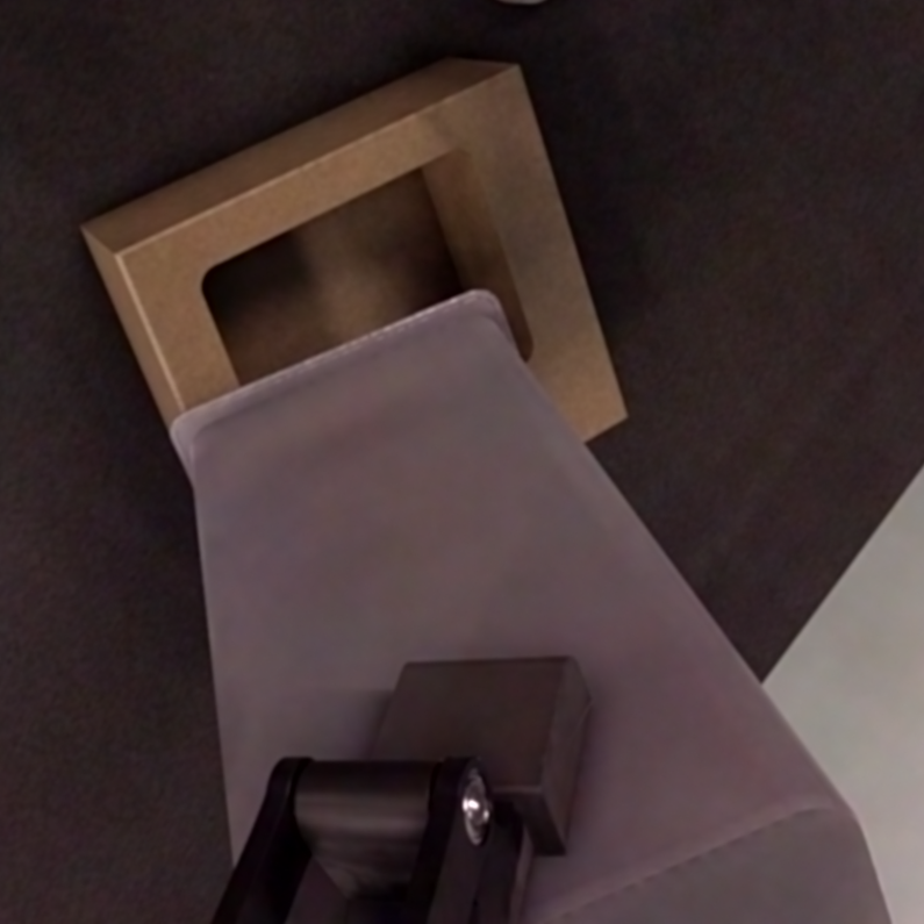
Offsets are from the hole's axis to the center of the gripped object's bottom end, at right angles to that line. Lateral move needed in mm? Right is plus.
15 mm

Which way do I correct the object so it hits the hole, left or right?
right

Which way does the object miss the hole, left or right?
left

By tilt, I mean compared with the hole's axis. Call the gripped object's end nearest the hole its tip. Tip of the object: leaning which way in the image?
Right

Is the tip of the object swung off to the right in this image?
Yes.

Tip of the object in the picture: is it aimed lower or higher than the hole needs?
higher

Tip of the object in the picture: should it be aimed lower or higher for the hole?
lower

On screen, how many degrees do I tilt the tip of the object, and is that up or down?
6°, down

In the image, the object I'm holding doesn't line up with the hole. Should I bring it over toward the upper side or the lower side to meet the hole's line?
upper

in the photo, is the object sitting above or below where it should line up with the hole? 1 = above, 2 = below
2

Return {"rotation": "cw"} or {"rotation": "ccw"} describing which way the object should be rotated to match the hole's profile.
{"rotation": "cw"}
